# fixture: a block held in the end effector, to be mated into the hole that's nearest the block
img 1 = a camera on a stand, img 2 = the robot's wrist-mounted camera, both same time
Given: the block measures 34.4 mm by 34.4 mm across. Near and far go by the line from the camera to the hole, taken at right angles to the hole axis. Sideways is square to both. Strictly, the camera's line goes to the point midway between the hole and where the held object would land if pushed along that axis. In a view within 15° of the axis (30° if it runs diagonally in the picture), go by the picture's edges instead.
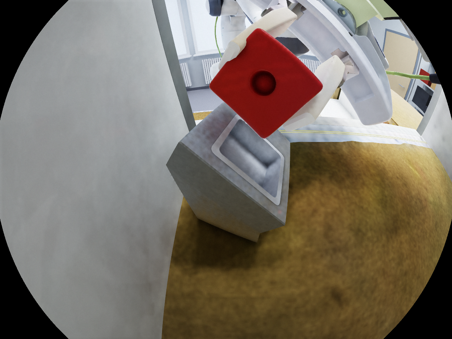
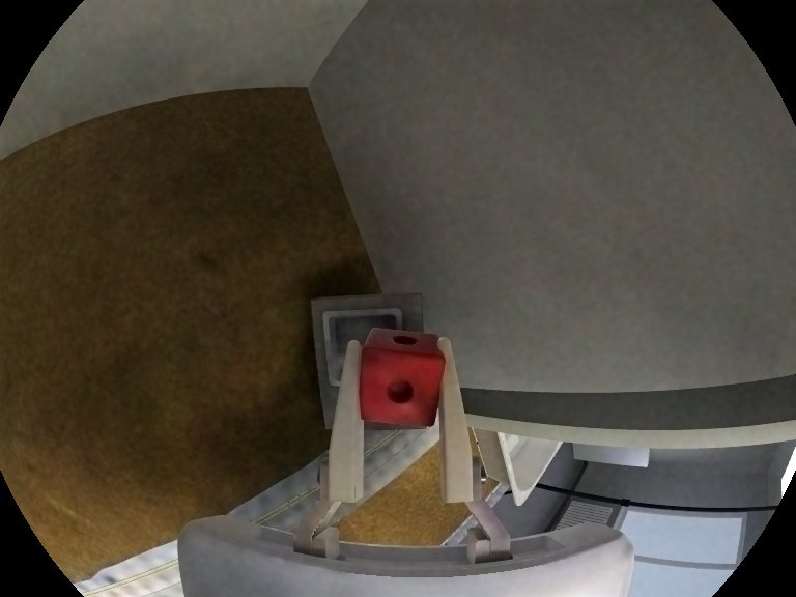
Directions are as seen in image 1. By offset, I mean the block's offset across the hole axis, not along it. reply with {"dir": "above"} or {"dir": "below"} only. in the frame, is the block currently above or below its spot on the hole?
{"dir": "above"}

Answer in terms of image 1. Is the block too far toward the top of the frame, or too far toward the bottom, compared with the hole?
Too far toward the top

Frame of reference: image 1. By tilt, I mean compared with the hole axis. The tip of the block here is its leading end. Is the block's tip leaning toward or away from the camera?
It's leaning toward the camera.
